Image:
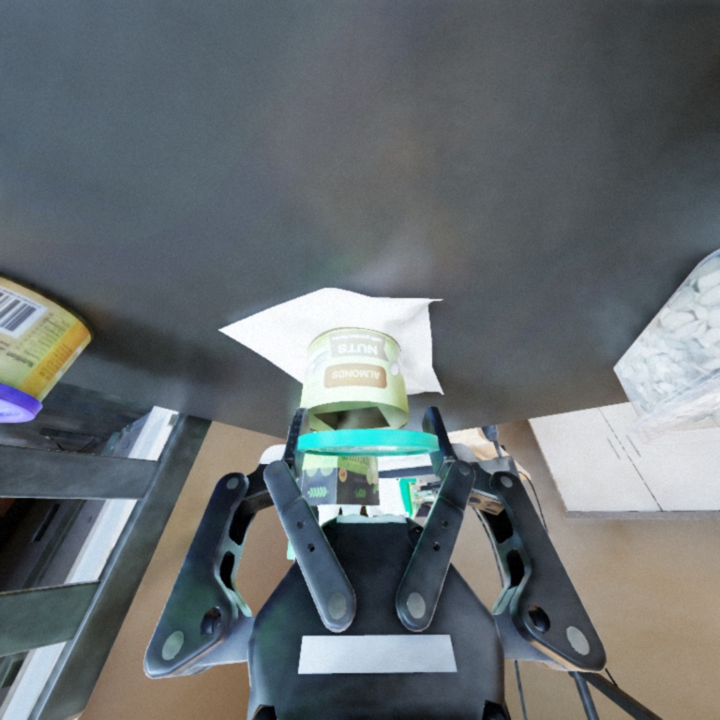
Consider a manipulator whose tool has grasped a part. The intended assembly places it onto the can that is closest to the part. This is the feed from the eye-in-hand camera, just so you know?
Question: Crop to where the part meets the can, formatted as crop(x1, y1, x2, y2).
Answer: crop(210, 270, 500, 560)
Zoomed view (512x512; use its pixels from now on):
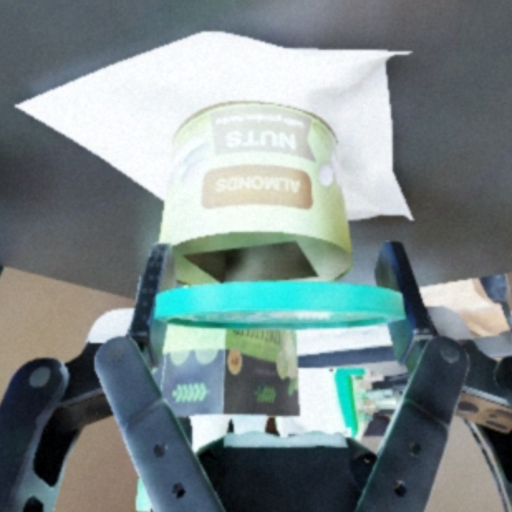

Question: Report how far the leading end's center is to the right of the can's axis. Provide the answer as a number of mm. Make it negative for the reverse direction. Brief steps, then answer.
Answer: Leading end at (277, 300), can at (255, 266)
Gap along the axis ≈ 19.2 mm
Pushed straight on, it lands at (276, 250)
Its miss has a component of 21.0 px to the right
Scale that way ≈ 2.44 px/mm
Offset = 21.0 / 2.44 = 8.6 mm
So: 8.6

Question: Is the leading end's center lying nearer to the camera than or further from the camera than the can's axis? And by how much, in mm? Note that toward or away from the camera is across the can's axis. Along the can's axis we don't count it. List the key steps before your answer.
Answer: Leading end at (277, 300), can at (255, 266)
Gap along the axis ≈ 19.2 mm
Pushed straight on, it lands at (276, 250)
Its miss has a component of 16.5 px nearer to the camera
Scale that way ≈ 0.83 px/mm
Offset = 16.5 / 0.83 = 19.9 mm
So: 19.9 mm nearer

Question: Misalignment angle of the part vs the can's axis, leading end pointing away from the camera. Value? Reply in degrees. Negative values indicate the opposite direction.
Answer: -7
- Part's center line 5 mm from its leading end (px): (277, 315)
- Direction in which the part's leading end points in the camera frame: [0.00, -0.90, 0.44]
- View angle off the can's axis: 72°
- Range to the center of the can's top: 17.9 cm
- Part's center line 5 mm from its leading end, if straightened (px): (278, 315)
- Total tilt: 7°
